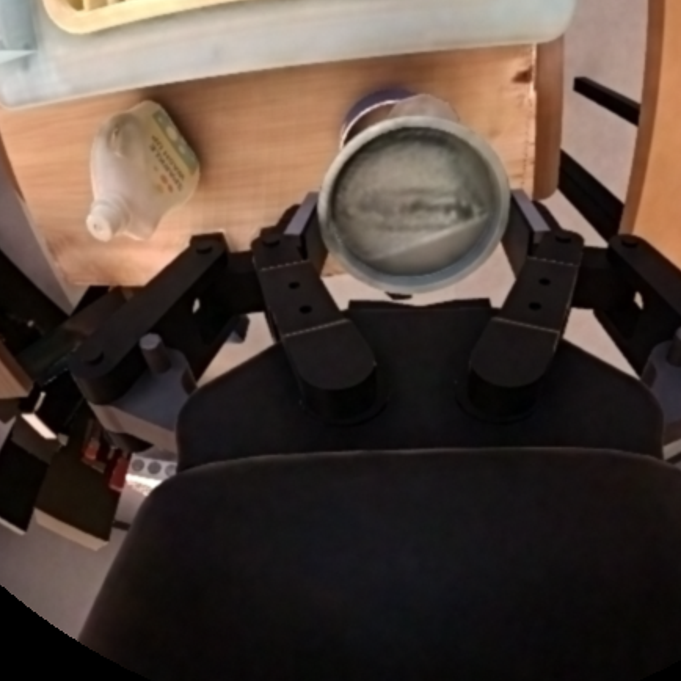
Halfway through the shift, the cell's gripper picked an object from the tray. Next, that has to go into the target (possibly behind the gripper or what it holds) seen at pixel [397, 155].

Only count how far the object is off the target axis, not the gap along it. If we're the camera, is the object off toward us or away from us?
toward us

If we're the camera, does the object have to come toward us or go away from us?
away from us

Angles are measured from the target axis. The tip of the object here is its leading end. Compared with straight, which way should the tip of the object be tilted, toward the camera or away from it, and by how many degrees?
Toward the camera, 8°

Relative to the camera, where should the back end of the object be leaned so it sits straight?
Away from the camera
